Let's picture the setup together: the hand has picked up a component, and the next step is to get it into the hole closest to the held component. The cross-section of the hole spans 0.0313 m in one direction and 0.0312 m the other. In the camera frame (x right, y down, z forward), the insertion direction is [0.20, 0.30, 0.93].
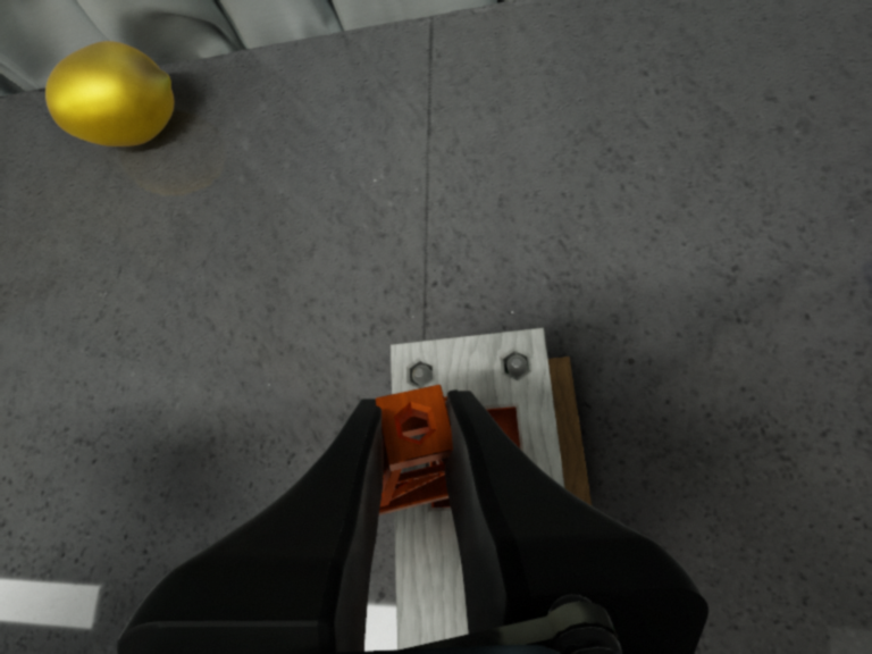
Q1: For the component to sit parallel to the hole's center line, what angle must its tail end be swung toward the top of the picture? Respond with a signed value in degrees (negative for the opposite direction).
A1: -9

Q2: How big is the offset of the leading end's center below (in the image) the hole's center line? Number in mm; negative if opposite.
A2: 0

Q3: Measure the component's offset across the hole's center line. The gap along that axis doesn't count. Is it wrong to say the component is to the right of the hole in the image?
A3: Yes

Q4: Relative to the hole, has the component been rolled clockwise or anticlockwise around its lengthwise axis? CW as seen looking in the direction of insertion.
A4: anticlockwise

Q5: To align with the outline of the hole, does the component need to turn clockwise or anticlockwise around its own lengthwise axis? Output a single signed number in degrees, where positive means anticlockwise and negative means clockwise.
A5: -11

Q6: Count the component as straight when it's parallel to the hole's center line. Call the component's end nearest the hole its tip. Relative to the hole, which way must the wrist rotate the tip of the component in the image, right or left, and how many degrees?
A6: Right, 14 degrees

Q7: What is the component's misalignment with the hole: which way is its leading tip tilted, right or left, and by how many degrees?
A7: Left, 14 degrees

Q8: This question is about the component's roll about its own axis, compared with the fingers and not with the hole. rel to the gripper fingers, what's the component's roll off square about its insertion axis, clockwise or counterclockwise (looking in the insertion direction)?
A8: counterclockwise

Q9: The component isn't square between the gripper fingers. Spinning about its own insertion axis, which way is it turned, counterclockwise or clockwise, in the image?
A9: counterclockwise

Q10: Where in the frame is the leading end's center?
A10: (414, 456)

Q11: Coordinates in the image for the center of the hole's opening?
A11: (473, 456)

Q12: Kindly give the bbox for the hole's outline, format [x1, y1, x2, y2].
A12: [424, 404, 528, 509]

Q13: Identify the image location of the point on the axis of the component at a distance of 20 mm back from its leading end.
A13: (414, 442)

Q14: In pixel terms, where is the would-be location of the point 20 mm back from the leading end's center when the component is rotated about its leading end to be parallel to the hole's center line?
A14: (396, 453)

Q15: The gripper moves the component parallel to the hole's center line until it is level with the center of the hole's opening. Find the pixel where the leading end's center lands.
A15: (420, 457)

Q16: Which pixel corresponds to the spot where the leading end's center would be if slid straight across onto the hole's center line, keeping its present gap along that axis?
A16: (470, 455)
